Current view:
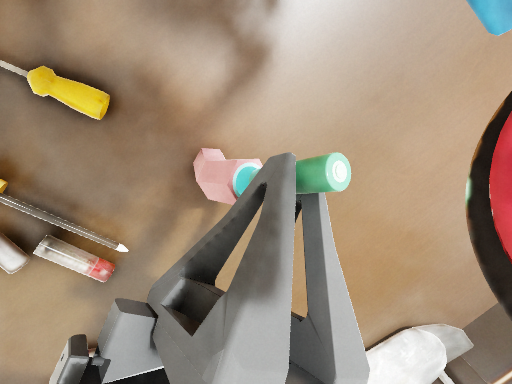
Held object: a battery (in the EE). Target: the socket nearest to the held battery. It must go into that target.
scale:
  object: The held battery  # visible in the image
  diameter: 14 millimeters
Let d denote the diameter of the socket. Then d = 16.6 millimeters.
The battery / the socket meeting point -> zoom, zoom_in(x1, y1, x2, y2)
zoom_in(220, 120, 350, 250)
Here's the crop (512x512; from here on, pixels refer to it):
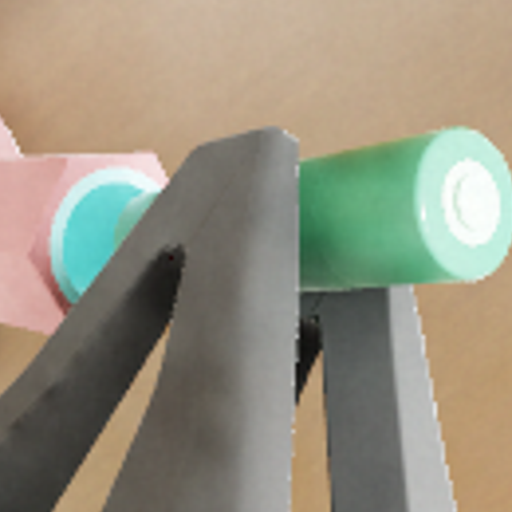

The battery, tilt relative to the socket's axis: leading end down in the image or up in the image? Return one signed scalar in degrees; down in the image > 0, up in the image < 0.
8

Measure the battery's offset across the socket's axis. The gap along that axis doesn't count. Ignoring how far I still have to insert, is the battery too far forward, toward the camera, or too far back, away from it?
It's too far back.

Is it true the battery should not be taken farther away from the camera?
Yes

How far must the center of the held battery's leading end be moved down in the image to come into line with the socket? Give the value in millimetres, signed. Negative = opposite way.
0.3
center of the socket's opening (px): (117, 245)
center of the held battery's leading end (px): (156, 246)
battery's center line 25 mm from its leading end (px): (288, 228)
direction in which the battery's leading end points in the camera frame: [-0.57, 0.05, 0.82]
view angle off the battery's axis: 36 deg
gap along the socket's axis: 5.1 mm
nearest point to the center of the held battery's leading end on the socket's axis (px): (139, 247)
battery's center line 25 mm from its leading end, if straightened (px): (289, 258)
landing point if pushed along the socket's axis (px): (133, 244)
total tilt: 8 deg
